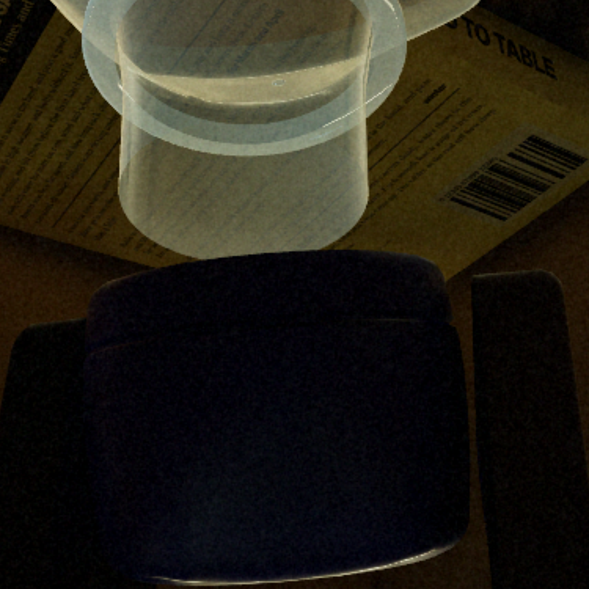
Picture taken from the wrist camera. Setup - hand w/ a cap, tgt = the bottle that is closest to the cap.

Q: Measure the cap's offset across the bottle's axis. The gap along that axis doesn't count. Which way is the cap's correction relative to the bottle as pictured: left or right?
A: Left
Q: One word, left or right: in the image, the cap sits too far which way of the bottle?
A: right
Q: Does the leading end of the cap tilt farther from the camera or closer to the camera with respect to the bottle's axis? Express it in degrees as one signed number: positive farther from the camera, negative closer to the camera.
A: -22
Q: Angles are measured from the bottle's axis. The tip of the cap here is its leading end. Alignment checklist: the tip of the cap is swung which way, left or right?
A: left
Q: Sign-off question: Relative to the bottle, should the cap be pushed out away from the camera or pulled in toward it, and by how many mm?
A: Out away from the camera, 0.6 mm
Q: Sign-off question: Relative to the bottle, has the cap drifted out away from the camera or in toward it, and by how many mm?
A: In toward the camera, 0.6 mm
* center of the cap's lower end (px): (265, 283)
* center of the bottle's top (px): (243, 199)
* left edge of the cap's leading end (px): (88, 298)
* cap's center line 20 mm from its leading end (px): (285, 529)
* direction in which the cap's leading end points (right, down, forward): [-0.08, -0.97, 0.25]
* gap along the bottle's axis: 9.3 mm
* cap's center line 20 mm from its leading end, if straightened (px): (267, 519)
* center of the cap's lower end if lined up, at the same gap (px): (243, 287)
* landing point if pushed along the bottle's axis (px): (265, 195)
